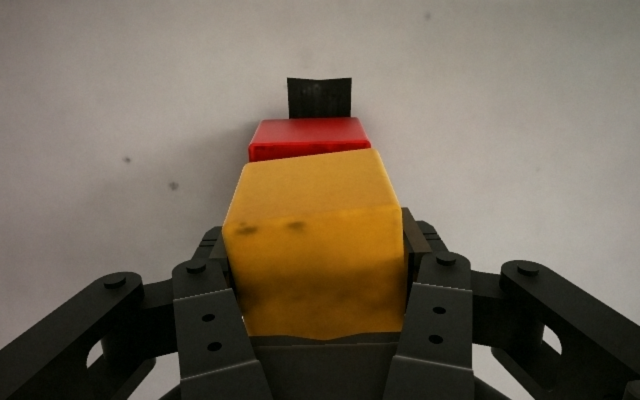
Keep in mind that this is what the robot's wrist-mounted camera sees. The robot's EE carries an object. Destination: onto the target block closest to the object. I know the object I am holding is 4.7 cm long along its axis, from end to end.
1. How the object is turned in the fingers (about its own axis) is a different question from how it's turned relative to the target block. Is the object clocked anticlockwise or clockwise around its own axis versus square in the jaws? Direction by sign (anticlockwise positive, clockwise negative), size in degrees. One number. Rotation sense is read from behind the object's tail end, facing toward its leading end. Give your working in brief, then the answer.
Across its leading end, its midline runs from [255, 220] to [380, 205]
Square in the fingers, that would run from [254, 215] to [380, 211]
So it's rolled about 6° anticlockwise
=> 6
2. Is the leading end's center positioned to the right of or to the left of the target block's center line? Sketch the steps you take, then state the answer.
Leading end at [318, 213], target block at [311, 202]
Gap along the axis ≈ 10.6 mm
Pushed straight on, it lands at [317, 202]
Its miss has a component of 6.3 px to the right
Scale that way ≈ 2.55 px/mm
Offset = 6.3 / 2.55 = 2.5 mm
=> right
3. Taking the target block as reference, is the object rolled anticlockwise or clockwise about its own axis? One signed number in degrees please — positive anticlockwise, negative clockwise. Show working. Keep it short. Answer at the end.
Across its leading end, its midline runs from [255, 220] to [380, 205]
Matched to the target block, that would run from [254, 215] to [380, 211]
So it's rolled about 5° anticlockwise
=> 5
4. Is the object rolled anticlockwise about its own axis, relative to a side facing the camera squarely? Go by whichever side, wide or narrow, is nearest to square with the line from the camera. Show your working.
Across its leading end, its midline runs from [255, 220] to [380, 205]
Square to the camera, that would run from [255, 215] to [381, 210]
So it's rolled about 5° anticlockwise
=> yes
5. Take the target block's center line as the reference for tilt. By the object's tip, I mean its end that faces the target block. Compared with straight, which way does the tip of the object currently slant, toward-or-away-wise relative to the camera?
Toward the camera
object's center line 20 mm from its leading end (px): [319, 241]
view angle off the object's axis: 28°
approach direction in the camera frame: [-0.02, -0.37, 0.93]
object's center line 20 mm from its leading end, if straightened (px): [318, 237]
